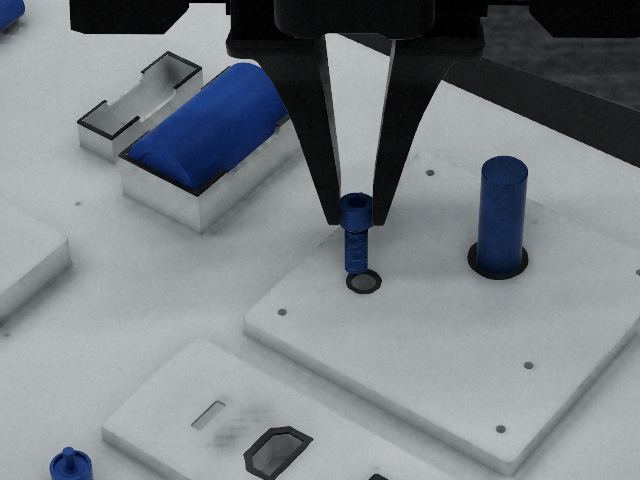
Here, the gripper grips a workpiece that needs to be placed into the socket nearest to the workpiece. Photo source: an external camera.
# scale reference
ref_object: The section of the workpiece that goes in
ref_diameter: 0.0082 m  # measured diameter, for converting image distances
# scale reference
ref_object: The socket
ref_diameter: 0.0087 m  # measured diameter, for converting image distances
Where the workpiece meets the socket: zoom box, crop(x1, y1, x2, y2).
crop(280, 210, 400, 330)
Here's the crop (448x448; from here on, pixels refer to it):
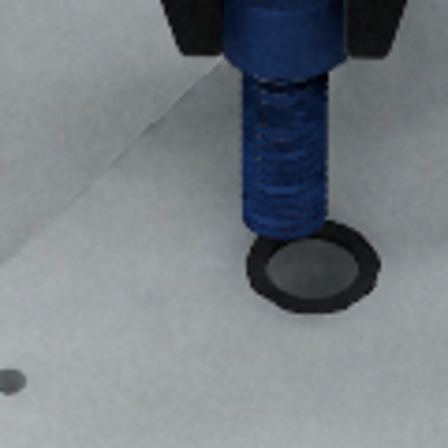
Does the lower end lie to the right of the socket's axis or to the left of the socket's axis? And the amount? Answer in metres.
0.0027 m left
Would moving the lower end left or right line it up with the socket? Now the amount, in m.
0.0027 m right
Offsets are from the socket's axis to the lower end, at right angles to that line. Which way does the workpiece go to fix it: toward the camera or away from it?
Toward the camera, 5.1 mm.
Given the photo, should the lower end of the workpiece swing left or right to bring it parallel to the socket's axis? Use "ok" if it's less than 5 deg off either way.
ok
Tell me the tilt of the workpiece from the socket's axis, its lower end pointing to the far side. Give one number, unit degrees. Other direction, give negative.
-8
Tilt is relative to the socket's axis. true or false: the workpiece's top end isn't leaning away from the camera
false
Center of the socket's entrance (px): [312, 265]
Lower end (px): [284, 218]
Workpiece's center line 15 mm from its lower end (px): [285, 90]
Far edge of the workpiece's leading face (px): [284, 193]
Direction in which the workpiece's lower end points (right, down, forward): [0.00, 0.81, 0.58]
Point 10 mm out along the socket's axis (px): [312, 189]
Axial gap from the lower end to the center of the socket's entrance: 0.0012 m
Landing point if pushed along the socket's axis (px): [284, 228]
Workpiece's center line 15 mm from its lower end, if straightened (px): [283, 104]
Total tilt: 8 deg
